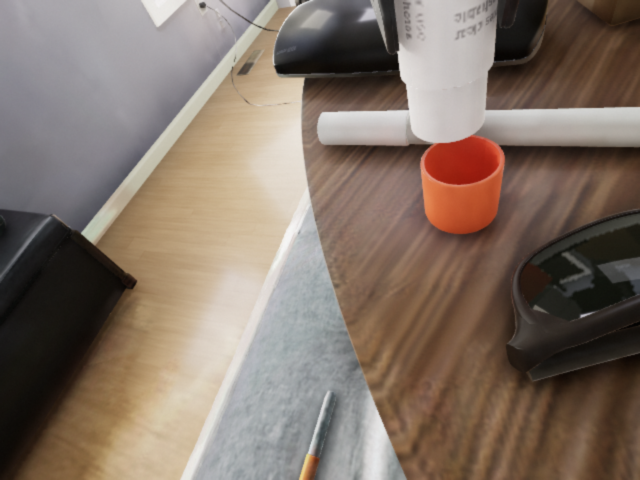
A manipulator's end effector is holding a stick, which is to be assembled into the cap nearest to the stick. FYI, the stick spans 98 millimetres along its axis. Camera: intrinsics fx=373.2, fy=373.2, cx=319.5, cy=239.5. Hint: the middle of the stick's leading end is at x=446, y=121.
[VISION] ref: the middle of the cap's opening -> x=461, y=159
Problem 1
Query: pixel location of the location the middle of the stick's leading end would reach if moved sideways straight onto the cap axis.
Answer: x=461, y=137
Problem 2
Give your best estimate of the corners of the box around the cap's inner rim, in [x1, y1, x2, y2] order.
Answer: [424, 136, 499, 184]
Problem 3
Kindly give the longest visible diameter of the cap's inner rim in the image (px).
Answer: 77 px
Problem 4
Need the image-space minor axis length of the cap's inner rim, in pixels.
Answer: 47 px
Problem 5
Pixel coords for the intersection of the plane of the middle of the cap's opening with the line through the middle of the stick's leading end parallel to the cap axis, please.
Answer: x=447, y=142
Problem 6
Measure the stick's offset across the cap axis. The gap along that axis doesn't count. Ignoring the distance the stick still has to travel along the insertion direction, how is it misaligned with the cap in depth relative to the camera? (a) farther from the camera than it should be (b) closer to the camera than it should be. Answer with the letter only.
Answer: a
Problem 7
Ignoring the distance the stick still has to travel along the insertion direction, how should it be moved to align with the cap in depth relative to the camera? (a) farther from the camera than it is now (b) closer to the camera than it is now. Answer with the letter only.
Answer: b
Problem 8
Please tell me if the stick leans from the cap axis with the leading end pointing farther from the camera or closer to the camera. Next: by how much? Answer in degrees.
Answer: closer, 1°
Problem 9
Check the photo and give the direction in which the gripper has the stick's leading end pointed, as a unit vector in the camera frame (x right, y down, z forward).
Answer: [0.27, 0.63, 0.73]
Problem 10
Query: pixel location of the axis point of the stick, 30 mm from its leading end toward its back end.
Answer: x=444, y=28
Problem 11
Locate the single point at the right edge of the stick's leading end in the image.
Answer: x=484, y=116
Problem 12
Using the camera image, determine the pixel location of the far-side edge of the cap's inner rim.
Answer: x=460, y=136
